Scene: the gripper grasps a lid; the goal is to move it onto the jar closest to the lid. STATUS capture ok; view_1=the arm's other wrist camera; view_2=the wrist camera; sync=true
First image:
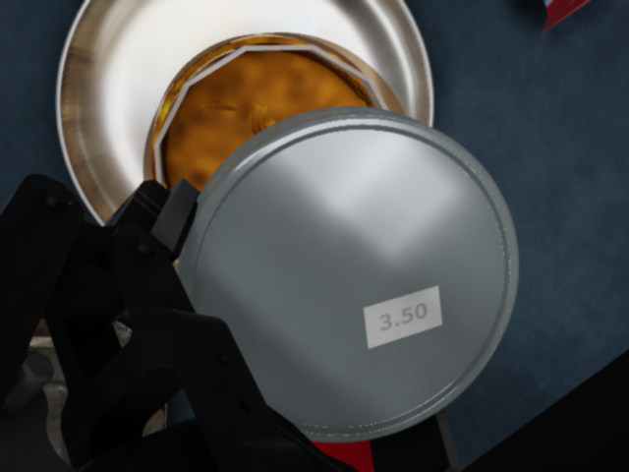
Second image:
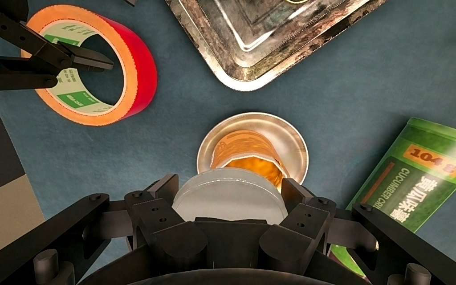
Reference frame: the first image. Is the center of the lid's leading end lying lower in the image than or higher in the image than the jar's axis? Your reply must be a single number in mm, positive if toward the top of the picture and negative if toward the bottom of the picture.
-18
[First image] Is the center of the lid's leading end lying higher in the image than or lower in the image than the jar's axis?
lower
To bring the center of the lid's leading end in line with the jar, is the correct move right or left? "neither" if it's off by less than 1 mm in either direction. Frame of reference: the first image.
left
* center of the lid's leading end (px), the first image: (345, 272)
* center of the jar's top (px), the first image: (282, 174)
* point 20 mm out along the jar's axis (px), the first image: (292, 187)
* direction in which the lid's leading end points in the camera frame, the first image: [-0.18, -0.26, 0.95]
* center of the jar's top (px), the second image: (249, 190)
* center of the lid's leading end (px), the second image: (228, 216)
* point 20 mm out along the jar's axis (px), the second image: (251, 204)
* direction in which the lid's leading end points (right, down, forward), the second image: [0.01, -0.38, 0.93]
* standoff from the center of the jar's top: 41 mm
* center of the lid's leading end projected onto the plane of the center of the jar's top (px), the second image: (228, 184)
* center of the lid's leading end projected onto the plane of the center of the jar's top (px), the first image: (317, 230)
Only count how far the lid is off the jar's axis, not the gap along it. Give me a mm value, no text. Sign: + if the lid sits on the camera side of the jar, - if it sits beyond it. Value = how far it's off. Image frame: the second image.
9
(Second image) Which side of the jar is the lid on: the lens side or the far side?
the lens side
